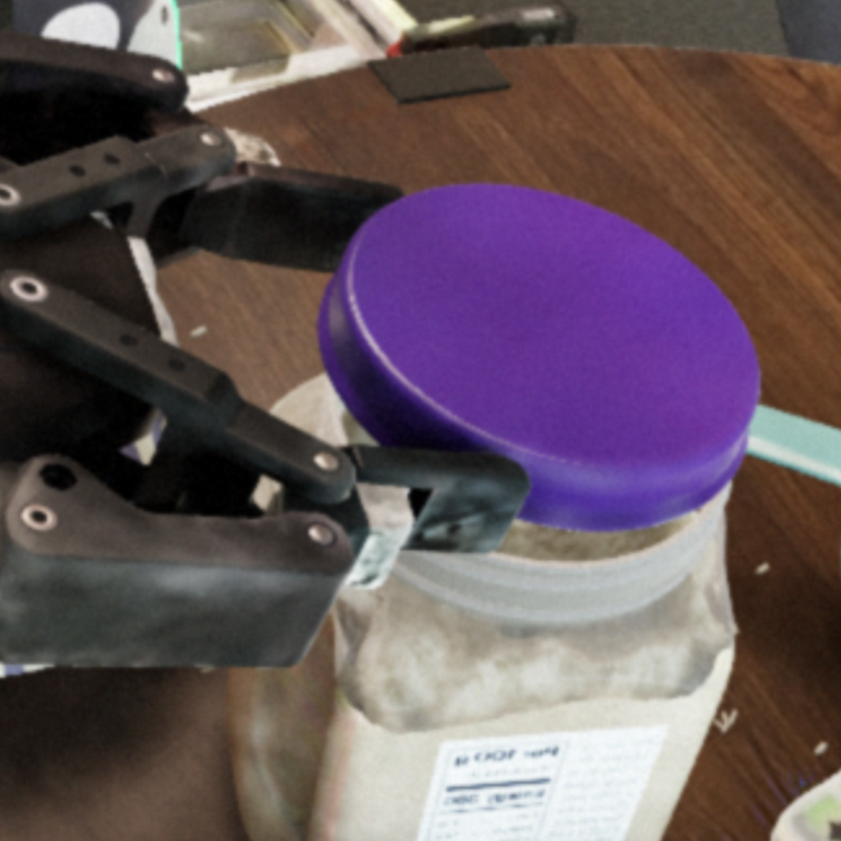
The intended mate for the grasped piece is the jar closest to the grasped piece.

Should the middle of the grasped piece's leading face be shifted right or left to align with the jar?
Right
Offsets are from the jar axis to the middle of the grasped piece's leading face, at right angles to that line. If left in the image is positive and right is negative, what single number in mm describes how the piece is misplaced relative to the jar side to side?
+2 mm
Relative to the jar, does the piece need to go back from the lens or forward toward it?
Forward toward the lens, 6 mm.
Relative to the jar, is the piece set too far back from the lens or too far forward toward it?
Too far back from the lens, 6 mm.
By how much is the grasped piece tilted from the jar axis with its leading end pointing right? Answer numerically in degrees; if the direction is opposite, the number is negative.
-4.7
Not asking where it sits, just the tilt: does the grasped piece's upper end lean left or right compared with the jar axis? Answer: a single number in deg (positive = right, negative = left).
4.7
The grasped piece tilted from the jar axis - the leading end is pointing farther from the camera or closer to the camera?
Closer
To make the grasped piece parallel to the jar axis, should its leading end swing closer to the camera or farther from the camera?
Farther
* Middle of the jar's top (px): x=535, y=416
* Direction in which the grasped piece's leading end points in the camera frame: [-0.32, 0.65, 0.69]
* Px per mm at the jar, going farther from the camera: 3.2
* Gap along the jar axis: 8 mm
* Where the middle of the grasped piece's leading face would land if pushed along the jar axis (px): x=531, y=397
